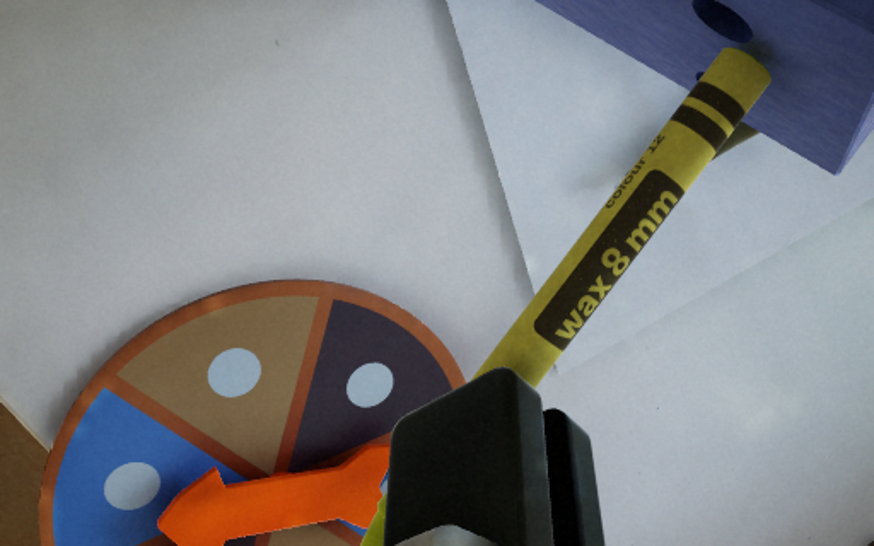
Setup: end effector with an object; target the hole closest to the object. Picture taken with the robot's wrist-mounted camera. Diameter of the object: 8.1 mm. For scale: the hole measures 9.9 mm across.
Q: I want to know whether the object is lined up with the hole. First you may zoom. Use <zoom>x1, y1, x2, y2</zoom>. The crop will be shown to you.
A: <zoom>550, 0, 870, 320</zoom>
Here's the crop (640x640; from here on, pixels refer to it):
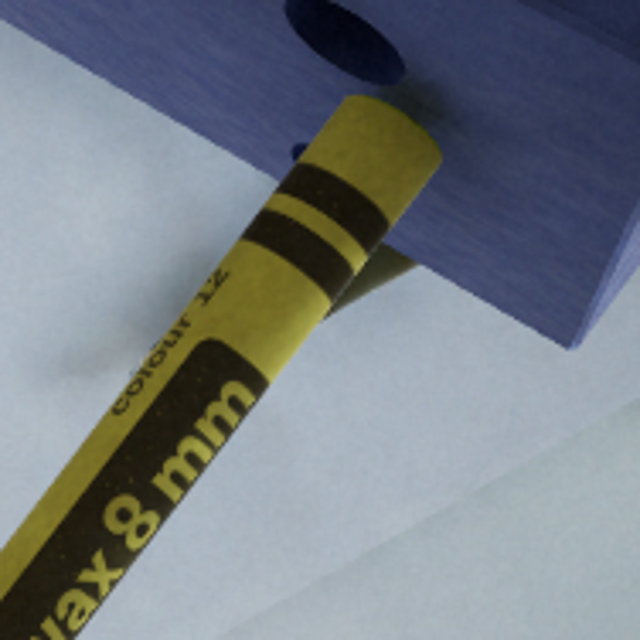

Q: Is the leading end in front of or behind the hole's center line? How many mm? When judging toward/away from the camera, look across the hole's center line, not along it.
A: behind, 2 mm

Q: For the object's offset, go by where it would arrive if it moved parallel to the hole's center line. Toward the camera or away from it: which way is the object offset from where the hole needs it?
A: Away

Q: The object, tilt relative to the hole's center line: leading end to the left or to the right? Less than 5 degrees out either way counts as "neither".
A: neither

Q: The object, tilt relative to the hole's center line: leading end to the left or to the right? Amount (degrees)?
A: right, 1 degree

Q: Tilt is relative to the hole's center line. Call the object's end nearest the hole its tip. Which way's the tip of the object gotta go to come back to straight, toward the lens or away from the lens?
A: Away

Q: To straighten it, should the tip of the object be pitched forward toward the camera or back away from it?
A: The tip should be pitched back away from the camera.

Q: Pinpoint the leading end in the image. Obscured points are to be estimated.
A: (395, 127)

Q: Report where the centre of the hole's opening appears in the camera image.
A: (344, 41)

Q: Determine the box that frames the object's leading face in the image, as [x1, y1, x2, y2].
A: [347, 90, 445, 162]

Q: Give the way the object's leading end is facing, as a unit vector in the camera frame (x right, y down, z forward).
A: [0.60, -0.80, -0.07]

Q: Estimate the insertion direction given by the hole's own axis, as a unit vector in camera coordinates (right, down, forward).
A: [0.59, -0.81, -0.03]

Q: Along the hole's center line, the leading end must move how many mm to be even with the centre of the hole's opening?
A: 2 mm

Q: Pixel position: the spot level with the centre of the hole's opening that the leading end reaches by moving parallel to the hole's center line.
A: (414, 101)

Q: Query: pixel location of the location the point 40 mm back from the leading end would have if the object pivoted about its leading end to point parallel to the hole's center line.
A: (56, 586)

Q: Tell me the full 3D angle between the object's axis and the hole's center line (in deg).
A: 2 degrees
